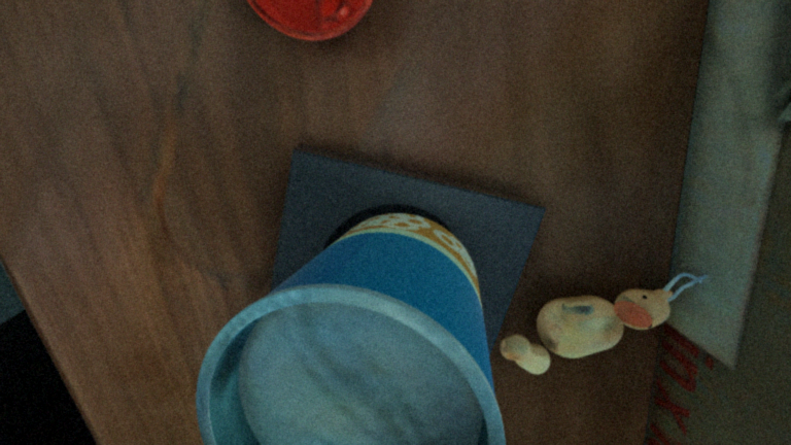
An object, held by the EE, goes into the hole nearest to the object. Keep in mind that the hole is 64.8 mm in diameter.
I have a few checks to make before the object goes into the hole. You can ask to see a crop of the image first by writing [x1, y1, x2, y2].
[250, 85, 610, 445]
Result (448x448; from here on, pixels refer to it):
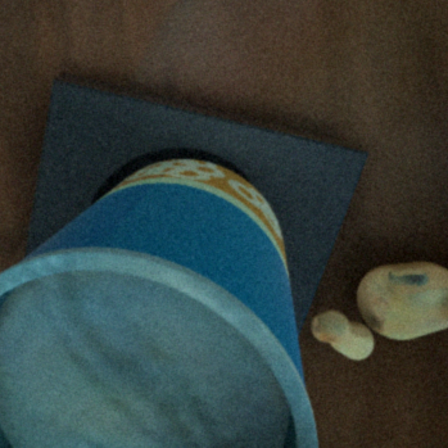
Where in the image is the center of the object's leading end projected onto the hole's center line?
[179, 249]
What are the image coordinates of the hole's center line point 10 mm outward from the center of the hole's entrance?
[179, 249]
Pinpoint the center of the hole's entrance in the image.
[177, 236]
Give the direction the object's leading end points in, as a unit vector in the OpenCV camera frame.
[0.17, -0.21, 0.96]
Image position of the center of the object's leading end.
[186, 252]
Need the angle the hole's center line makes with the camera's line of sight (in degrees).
27°
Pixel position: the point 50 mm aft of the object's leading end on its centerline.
[151, 339]
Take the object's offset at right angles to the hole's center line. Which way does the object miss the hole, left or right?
right
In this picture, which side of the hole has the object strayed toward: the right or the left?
It has strayed toward the right.
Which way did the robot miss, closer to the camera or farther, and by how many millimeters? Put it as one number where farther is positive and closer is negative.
+1.8 mm
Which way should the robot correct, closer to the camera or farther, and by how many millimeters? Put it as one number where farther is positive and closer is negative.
-1.8 mm
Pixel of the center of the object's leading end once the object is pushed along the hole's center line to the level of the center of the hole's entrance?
[183, 239]
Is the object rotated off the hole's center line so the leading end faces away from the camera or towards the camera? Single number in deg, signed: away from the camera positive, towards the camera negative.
9
